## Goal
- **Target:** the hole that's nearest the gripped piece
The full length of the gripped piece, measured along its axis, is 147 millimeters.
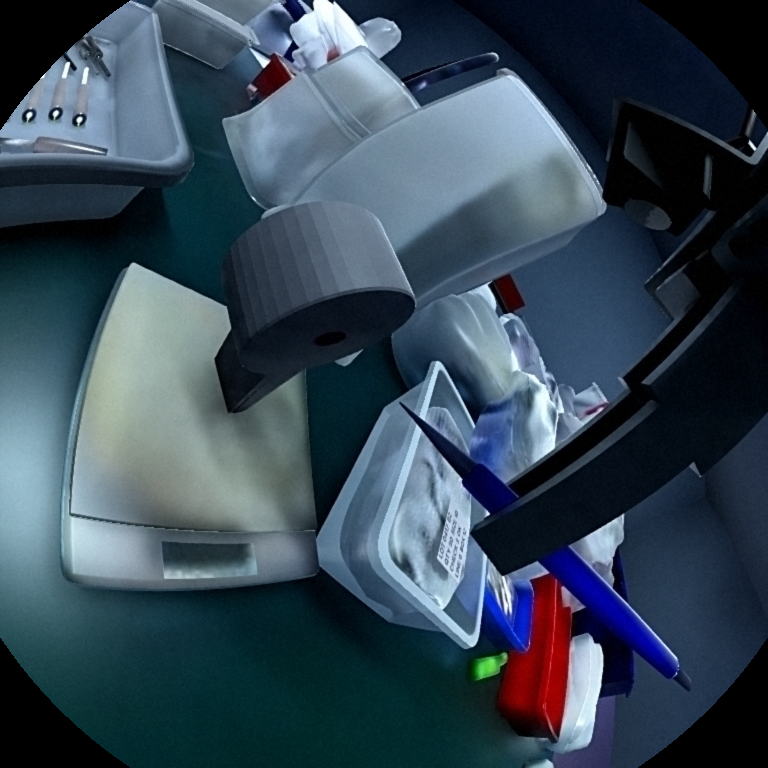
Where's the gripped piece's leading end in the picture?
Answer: (399, 401)

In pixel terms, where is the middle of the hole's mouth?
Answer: (330, 338)

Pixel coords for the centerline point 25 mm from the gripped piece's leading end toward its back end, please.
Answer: (469, 470)

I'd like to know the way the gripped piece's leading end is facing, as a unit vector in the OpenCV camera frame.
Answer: [-0.67, -0.66, 0.34]

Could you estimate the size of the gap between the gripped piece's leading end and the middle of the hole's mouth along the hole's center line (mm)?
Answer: 20.9 mm

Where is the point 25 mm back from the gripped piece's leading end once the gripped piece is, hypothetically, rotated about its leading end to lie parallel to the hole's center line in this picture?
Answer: (433, 491)

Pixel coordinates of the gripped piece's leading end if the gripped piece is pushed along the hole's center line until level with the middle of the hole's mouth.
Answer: (371, 329)

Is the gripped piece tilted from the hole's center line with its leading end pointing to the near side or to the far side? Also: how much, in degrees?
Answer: far side, 15 deg

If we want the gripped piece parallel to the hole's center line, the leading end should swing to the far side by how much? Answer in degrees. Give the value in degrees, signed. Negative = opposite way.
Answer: -15

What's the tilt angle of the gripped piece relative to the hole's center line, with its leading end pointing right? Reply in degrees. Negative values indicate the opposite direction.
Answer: -23

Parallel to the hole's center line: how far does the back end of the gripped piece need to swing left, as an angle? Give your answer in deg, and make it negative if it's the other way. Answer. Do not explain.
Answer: 23

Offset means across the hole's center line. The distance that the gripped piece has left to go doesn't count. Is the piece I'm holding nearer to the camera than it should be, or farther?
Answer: It's farther than it should be.

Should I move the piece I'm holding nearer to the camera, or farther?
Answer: I should move it nearer.

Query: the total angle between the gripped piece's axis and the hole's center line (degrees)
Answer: 27 deg
